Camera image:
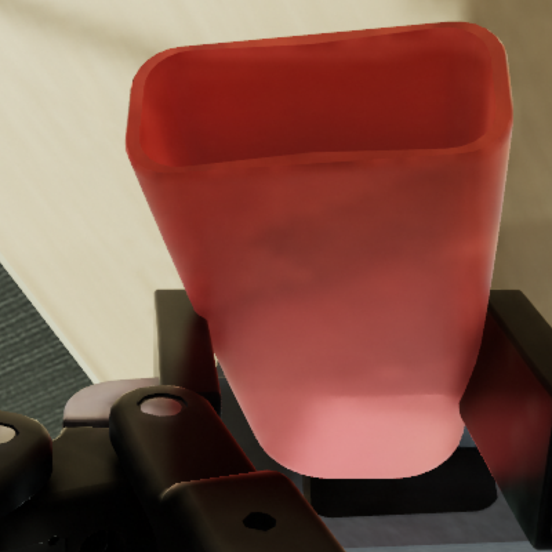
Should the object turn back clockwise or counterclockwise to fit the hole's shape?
counterclockwise
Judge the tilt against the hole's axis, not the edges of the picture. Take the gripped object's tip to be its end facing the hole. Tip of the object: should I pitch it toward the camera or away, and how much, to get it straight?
Toward, 4°
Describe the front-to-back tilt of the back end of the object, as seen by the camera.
Leaning toward the camera
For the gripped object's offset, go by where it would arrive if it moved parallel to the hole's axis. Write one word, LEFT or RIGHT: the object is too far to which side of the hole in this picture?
LEFT
